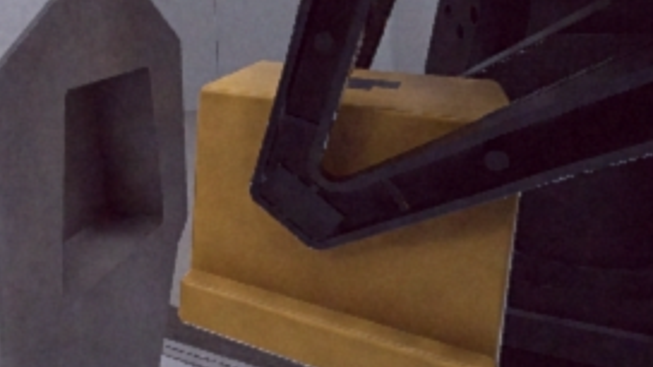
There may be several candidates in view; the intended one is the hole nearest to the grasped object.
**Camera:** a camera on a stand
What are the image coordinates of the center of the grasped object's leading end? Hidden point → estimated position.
[225, 170]
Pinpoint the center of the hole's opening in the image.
[117, 169]
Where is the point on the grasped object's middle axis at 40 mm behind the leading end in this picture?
[454, 215]
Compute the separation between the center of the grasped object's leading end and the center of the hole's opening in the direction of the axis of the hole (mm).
26 mm
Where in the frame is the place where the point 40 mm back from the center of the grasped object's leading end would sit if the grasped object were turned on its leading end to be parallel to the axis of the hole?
[455, 194]
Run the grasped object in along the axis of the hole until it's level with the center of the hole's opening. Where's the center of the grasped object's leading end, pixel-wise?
[117, 159]
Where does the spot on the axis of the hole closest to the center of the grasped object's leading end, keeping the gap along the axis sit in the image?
[225, 181]
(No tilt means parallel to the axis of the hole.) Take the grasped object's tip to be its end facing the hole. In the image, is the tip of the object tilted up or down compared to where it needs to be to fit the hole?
up
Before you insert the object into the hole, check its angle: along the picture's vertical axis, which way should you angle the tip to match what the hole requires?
Down
